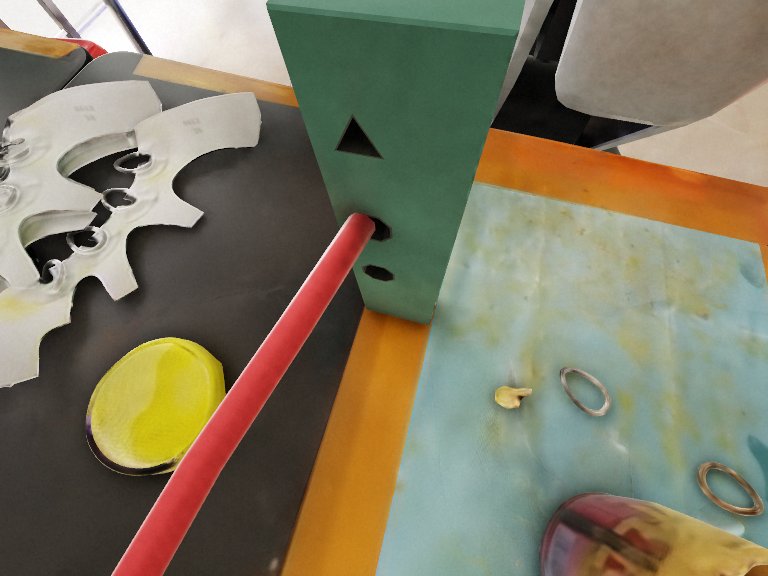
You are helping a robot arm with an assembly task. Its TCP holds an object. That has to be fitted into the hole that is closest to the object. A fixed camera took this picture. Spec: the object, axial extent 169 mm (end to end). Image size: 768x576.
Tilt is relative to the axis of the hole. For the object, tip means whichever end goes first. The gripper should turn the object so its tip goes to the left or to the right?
So the tip goes to the left.

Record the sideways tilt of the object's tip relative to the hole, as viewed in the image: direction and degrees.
Right, 8°

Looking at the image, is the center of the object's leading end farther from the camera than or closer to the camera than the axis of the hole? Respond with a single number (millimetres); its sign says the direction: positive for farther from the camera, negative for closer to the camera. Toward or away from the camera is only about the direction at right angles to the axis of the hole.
-4.1

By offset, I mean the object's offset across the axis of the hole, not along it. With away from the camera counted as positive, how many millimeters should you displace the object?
4.1 mm

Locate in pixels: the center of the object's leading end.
(363, 221)

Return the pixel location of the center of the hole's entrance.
(371, 228)

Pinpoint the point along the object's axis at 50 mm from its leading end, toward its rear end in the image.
(279, 368)

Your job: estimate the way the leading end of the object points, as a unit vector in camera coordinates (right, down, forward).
[0.41, -0.84, 0.35]

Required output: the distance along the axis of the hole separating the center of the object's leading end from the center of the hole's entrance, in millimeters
1.1 mm

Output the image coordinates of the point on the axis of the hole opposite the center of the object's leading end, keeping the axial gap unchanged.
(370, 231)

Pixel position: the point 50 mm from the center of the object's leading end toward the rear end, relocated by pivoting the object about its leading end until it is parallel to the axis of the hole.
(306, 379)

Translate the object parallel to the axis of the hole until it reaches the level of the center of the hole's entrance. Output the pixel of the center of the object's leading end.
(364, 218)

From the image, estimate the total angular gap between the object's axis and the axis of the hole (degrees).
9°
